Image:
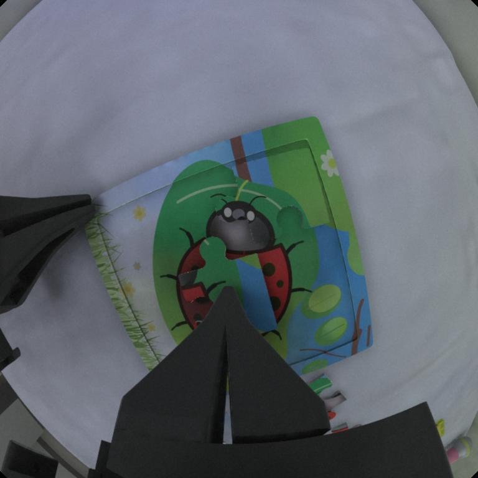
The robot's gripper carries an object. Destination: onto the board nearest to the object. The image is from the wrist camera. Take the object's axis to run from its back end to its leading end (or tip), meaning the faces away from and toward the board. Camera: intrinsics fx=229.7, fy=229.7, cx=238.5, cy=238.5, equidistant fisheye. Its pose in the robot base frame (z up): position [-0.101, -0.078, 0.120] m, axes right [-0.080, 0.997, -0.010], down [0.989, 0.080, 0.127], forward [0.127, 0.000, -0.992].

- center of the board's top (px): (232, 286)
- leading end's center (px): (228, 302)
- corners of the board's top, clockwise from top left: (96, 217), (306, 139), (357, 337), (176, 389)
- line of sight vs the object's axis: 11.7 degrees
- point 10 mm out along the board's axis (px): (231, 293)
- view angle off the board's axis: 19.4 degrees
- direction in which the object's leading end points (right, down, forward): [-0.02, 0.07, 1.00]
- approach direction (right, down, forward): [0.01, -0.13, 0.99]
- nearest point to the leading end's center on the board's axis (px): (231, 291)
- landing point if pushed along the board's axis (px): (229, 296)

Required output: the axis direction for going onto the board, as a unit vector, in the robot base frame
[0.00, 0.00, -1.00]

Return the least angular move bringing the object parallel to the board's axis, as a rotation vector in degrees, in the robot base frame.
[1, 12, 0]

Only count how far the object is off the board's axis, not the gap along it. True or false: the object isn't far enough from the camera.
False

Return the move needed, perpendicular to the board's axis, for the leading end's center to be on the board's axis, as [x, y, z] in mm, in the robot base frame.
[-6.0, 1.3, 0.0]

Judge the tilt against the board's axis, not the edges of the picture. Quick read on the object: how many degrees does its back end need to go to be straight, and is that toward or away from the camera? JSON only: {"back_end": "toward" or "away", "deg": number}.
{"back_end": "away", "deg": 11.6}

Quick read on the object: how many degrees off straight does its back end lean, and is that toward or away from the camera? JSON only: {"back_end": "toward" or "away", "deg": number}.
{"back_end": "toward", "deg": 11.6}
